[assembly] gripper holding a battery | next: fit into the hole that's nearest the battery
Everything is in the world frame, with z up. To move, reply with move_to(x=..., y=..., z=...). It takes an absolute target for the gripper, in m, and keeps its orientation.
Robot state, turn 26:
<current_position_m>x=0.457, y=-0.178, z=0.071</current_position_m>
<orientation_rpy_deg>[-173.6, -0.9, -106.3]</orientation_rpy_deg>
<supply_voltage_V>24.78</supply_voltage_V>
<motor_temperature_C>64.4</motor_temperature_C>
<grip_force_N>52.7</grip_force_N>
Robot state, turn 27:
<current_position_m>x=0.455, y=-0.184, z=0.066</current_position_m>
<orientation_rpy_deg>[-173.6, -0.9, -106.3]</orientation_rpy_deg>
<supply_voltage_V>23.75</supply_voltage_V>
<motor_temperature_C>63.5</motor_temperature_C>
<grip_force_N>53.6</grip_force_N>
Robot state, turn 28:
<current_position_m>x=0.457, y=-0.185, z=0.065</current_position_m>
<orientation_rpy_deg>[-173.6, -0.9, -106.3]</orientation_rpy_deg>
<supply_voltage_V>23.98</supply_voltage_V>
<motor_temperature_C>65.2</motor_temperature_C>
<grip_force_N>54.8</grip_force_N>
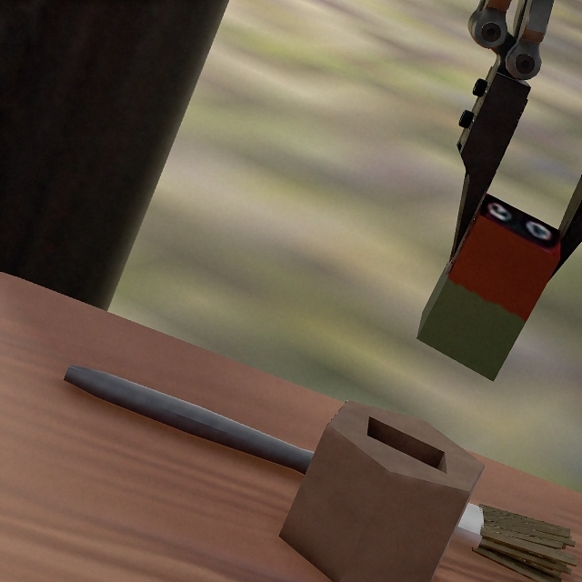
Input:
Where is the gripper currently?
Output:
x=0.457, y=-0.185, z=0.065
